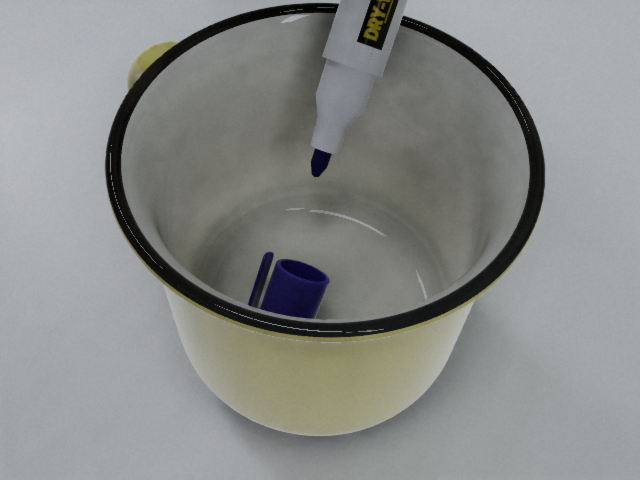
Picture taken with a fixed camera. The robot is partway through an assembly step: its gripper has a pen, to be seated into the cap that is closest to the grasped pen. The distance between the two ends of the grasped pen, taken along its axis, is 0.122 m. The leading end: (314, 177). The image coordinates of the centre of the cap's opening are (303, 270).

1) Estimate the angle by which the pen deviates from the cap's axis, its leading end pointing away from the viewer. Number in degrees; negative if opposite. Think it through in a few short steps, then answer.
If it were straight, the pen would be seen about 81° from end-on
It's seen about 79° from end-on
Its rear end leans 81 - 79 = 2° toward the viewer, so its leading end points away from the viewer
=> 2
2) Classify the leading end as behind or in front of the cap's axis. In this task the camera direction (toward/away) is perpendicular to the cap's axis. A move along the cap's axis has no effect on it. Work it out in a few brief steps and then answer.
Leading end at (314, 177), cap at (303, 270)
Gap along the axis ≈ 26.5 mm
Pushed straight in, it lands at (281, 270)
Its miss has a component of 7.4 px toward the viewer
Scale that way ≈ 1.16 px/mm
Offset = 7.4 / 1.16 = 6.4 mm
=> in front
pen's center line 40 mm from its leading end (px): (367, 19)
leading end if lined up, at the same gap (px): (336, 180)
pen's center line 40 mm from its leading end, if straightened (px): (370, 20)
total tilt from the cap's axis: 2 deg
